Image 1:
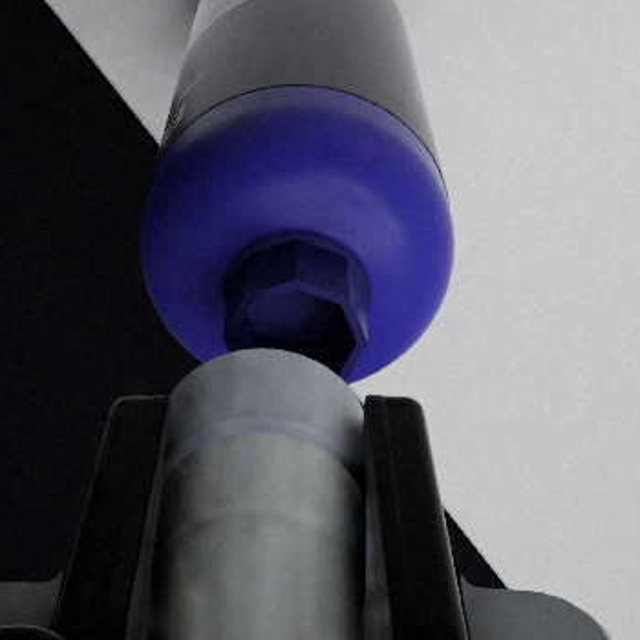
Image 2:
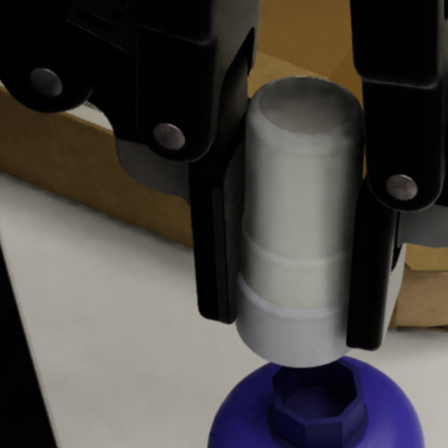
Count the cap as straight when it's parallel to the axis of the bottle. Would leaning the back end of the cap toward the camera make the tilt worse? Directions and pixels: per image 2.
No
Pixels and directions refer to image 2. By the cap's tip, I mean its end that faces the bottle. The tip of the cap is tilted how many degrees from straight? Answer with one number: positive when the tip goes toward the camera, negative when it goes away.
+4°
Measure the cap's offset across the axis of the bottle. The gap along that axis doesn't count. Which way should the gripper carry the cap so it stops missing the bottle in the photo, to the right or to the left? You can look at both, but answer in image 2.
It should carry it to the right.
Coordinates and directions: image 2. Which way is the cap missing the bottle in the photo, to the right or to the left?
It's missing it to the left.
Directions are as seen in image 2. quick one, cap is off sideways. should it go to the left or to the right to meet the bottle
to the right
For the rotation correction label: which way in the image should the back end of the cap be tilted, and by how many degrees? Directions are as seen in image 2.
Left, 2°
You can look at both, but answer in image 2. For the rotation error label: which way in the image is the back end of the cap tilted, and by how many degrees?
Right, 2°
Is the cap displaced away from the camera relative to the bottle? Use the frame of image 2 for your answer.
Yes
